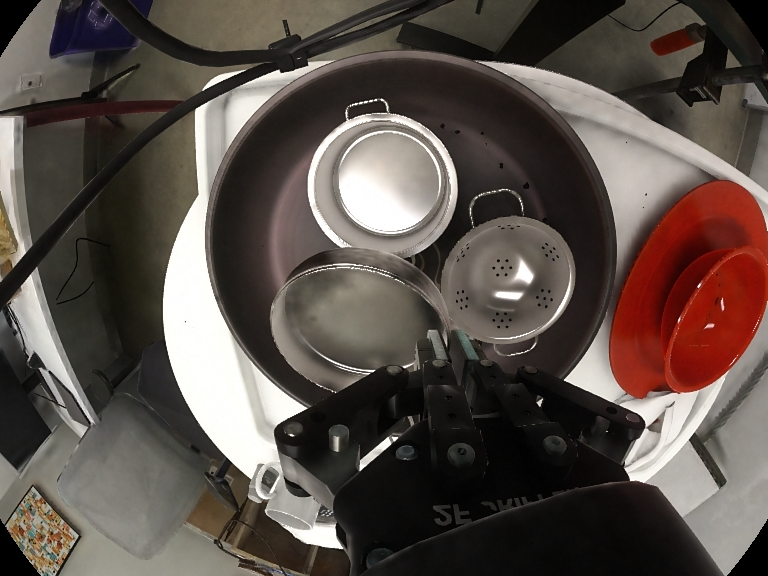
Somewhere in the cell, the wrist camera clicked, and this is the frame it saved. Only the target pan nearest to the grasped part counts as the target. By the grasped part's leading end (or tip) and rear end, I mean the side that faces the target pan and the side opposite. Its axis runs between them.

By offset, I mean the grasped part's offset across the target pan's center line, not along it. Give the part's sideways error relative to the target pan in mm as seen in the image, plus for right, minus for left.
-16 mm
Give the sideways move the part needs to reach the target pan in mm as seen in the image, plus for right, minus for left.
+16 mm
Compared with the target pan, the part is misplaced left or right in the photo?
Left
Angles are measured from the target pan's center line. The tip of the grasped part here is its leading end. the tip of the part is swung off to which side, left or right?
left
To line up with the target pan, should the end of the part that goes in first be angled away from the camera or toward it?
away
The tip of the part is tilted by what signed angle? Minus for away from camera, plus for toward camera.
+7°
